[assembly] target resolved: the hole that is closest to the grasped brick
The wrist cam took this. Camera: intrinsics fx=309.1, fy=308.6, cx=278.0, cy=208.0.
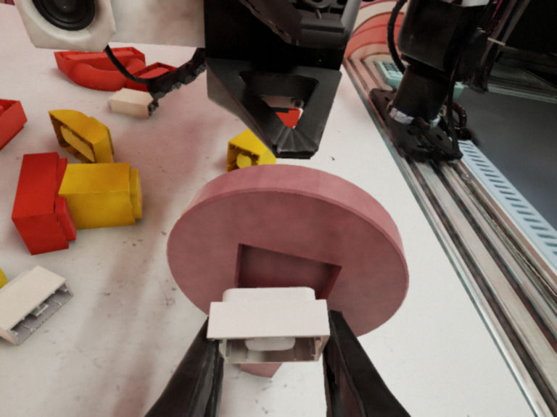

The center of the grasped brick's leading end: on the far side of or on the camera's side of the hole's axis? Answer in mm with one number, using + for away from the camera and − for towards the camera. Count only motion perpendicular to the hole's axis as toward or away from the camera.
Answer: 0.3
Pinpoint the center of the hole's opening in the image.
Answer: [281, 285]
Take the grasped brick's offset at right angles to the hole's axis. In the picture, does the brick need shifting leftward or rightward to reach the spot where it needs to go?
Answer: It needs shifting rightward.
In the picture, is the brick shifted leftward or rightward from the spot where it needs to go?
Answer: It's shifted leftward.
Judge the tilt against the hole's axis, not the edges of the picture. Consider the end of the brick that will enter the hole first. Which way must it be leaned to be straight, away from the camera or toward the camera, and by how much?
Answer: Away from the camera, 12°
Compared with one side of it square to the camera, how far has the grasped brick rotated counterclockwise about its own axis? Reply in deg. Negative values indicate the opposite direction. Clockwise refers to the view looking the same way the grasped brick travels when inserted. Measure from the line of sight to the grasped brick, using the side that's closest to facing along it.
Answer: 1
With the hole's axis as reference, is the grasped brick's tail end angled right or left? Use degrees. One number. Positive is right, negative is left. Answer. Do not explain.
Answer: 11
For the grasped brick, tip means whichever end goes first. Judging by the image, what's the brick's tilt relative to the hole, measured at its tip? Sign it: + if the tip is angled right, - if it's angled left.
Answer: -11°
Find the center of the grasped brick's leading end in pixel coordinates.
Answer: [269, 304]
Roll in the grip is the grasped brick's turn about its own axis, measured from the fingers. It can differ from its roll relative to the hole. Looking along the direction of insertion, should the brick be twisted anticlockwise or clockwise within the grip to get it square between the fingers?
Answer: clockwise
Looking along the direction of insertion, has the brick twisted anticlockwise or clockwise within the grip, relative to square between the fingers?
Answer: anticlockwise
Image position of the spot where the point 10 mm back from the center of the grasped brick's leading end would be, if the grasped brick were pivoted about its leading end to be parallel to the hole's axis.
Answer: [264, 333]
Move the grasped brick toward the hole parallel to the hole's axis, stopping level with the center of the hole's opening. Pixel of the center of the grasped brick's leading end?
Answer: [273, 284]
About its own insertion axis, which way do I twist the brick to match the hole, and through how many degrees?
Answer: Clockwise, through 9 degrees.
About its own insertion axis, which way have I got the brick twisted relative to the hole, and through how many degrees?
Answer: Counterclockwise, through 9 degrees.
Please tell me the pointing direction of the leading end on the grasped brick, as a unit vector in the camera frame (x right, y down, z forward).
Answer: [-0.02, -0.79, 0.61]
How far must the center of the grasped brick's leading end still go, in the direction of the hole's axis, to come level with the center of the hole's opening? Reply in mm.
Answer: 7.7 mm
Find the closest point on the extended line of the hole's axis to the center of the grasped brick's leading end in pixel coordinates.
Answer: [278, 305]
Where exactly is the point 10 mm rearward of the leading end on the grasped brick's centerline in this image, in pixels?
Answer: [270, 336]
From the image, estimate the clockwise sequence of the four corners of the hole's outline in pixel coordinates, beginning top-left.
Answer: [238, 243], [342, 266], [317, 320], [232, 301]
